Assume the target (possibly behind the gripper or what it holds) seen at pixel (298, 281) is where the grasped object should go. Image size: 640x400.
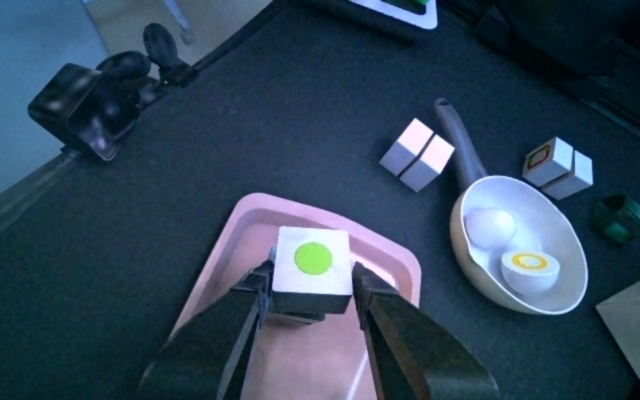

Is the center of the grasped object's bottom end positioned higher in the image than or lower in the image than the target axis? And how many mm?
0.8 mm lower
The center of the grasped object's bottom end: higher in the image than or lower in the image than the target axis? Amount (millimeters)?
0.8 mm lower
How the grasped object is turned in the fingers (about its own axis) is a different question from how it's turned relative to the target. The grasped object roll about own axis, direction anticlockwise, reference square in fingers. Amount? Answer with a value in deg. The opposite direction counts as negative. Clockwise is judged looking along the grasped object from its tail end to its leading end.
-0.4
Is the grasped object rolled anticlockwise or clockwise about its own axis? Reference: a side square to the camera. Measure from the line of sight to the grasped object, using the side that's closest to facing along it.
Anticlockwise
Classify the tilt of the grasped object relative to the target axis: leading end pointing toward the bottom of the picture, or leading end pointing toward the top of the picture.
Down
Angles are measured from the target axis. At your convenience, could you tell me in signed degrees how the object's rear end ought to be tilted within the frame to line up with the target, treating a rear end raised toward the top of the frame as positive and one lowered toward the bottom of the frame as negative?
-17.8°
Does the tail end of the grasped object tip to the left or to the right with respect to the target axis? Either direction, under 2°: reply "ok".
Left
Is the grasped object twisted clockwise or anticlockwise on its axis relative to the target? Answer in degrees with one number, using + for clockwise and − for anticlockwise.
-4.2
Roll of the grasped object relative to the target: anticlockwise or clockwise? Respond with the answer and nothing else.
Anticlockwise
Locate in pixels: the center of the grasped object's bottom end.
[309, 279]
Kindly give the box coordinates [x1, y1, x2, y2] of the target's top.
[258, 244, 332, 321]
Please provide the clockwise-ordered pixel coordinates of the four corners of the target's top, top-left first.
[272, 244], [332, 257], [325, 321], [258, 310]
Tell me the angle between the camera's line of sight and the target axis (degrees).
15.6
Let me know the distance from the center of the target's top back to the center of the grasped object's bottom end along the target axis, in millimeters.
11.7
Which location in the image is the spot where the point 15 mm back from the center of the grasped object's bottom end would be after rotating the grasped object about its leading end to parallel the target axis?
[317, 273]
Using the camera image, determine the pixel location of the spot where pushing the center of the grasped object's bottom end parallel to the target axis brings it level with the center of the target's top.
[305, 283]
